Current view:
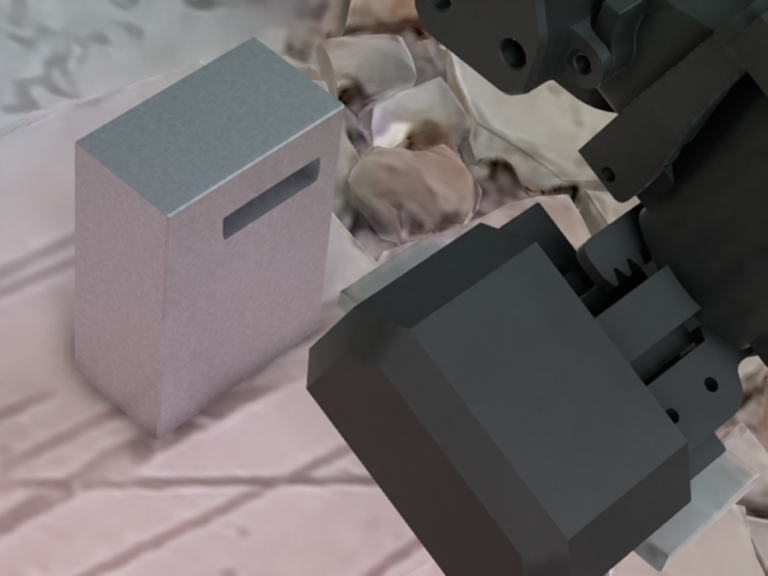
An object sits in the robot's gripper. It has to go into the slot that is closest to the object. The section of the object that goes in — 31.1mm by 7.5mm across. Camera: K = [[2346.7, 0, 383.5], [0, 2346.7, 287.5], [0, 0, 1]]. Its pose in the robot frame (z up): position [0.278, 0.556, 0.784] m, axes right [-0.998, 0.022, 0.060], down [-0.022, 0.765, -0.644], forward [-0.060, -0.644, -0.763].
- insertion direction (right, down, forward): [-0.71, -0.56, 0.42]
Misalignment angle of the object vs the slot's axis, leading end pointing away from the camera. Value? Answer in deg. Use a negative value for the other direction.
-1
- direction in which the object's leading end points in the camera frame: [-0.72, -0.56, 0.40]
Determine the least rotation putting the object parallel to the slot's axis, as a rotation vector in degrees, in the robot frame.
[1, 1, -1]
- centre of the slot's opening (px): (271, 198)
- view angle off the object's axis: 66 degrees
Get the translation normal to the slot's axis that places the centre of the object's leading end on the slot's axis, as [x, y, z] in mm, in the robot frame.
[2.3, 2.3, -0.3]
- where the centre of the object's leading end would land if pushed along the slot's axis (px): (281, 190)
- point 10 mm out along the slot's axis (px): (301, 221)
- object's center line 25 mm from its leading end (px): (463, 331)
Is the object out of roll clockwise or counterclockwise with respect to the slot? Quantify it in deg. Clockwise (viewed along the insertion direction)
3 degrees clockwise
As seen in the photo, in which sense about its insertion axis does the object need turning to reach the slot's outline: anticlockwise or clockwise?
anticlockwise
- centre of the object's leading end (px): (383, 269)
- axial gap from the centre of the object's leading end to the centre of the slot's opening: 33.5 mm
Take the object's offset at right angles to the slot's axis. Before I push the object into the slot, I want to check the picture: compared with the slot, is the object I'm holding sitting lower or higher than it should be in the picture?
higher
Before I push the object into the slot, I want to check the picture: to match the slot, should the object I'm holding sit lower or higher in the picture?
lower
